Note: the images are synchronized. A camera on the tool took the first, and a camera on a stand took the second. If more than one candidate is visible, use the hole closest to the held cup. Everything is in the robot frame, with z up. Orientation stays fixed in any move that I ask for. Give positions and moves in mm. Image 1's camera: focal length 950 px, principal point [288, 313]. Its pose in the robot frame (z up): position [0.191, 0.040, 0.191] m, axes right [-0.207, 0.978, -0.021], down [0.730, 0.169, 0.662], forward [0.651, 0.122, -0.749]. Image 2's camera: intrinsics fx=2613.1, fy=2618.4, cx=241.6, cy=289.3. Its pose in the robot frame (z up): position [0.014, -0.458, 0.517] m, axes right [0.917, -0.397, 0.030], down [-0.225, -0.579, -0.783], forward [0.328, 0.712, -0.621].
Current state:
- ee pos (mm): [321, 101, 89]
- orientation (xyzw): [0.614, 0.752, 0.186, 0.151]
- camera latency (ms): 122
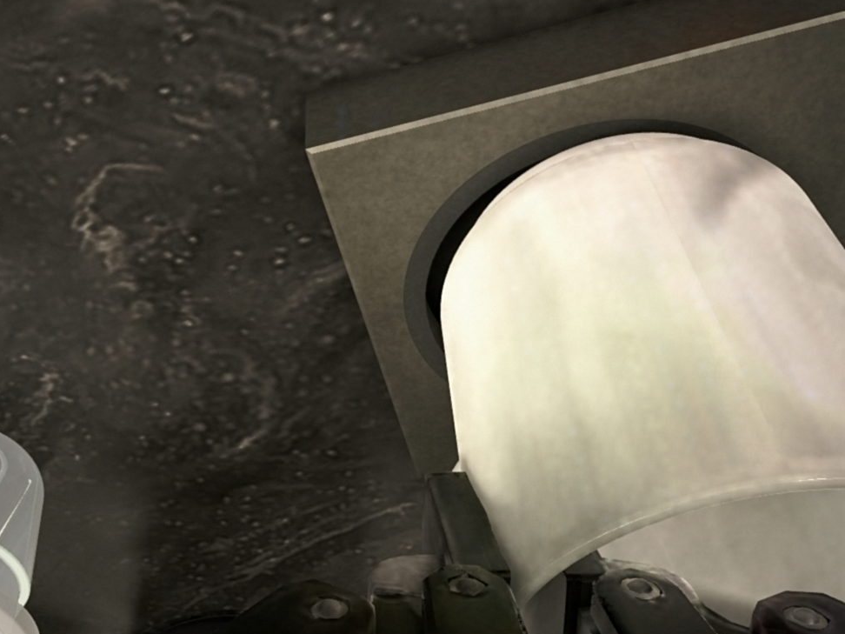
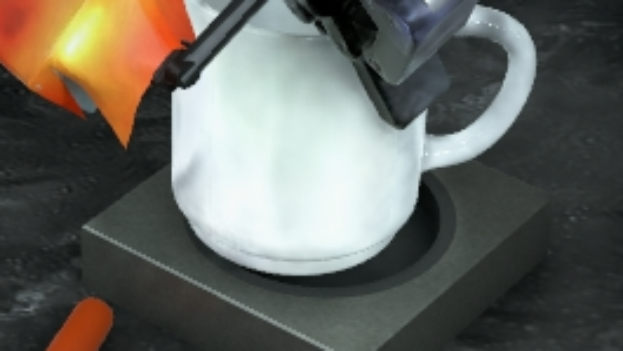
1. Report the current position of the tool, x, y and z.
[321, 101, 89]

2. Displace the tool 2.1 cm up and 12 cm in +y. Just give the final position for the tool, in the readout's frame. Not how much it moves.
[321, 221, 110]
